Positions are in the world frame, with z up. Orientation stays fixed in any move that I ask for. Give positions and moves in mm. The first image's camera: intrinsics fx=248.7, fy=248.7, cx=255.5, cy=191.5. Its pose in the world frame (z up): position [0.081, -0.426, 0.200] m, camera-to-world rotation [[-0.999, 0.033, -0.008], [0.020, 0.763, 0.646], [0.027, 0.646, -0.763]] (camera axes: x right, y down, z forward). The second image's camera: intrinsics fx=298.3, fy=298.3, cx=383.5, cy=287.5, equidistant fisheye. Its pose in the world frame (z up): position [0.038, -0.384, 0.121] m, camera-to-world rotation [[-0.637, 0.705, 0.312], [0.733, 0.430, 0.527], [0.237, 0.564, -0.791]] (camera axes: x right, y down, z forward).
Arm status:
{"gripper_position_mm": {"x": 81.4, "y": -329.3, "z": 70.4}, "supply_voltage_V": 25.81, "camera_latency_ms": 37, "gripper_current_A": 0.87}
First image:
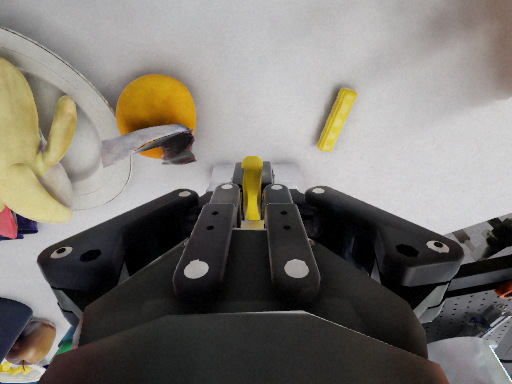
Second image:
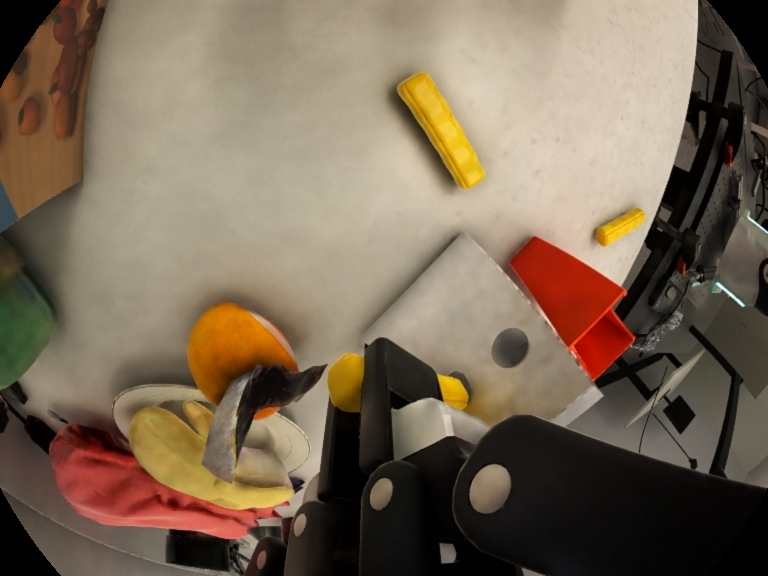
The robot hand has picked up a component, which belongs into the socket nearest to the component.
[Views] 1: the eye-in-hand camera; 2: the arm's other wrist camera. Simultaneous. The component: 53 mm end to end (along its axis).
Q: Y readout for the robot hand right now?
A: -329.3

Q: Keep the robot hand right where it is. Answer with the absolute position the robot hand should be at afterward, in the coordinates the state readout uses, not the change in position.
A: {"x": 81.4, "y": -329.3, "z": 70.4}

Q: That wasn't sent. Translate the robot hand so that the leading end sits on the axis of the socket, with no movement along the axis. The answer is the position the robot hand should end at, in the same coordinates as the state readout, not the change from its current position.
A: {"x": 81.3, "y": -329.3, "z": 68.3}
